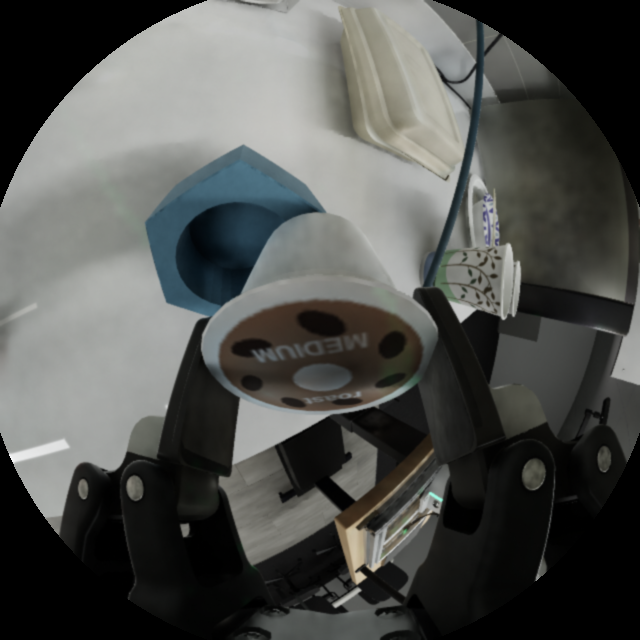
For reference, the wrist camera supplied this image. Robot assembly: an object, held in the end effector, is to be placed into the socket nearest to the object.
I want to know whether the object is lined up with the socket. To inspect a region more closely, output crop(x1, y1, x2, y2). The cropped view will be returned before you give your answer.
crop(100, 80, 470, 450)
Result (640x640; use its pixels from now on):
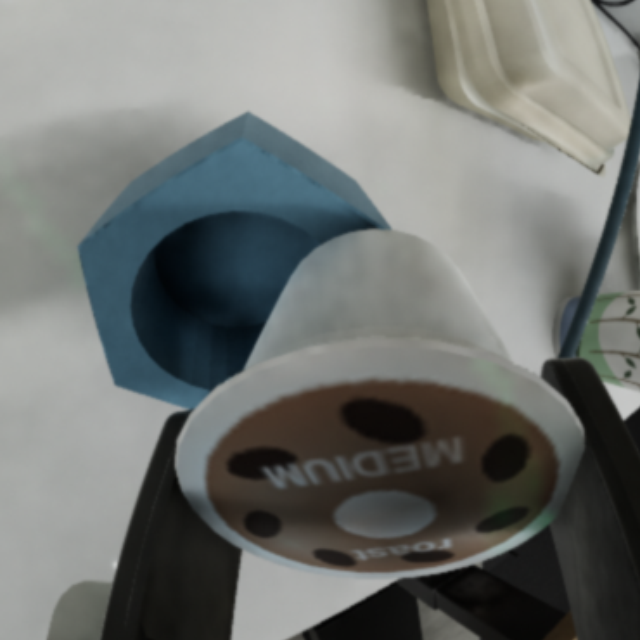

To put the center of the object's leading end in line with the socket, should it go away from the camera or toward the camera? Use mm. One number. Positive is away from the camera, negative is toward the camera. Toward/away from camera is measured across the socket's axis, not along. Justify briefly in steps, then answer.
Leading end at (376, 312), socket at (237, 315)
Gap along the axis ≈ 5.8 mm
Pushed straight in, it lands at (370, 296)
Its miss has a component of 11.4 px away from the camera
Scale that way ≈ 3.98 px/mm
Offset = 11.4 / 3.98 = 2.9 mm
Answer: -2.9

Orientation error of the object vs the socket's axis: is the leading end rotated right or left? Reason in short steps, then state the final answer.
Leading end at (376, 312)
30 mm back along its center line: (380, 426)
If it were straight, that would be at (426, 427)
The difference has a component of 46.0 px left
At about 6.67 px/mm, that's 46.0 / 6.67 = 6.9 mm
Its rear end leans asin(6.9 / 30) = 13° that way, so its leading end points right
Answer: Right

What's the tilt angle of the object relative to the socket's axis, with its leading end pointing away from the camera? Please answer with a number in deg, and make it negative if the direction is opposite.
+4

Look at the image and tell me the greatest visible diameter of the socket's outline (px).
213

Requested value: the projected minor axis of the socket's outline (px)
179

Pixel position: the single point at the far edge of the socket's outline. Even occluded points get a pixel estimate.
(264, 389)

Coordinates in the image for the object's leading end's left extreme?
(286, 320)

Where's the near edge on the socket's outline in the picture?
(205, 215)

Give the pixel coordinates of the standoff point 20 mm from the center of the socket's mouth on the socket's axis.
(237, 383)

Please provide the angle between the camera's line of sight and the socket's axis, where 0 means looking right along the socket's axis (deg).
34

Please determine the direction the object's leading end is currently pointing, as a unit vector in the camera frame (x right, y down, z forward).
[-0.02, -0.74, 0.68]

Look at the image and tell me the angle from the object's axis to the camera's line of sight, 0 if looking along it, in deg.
33
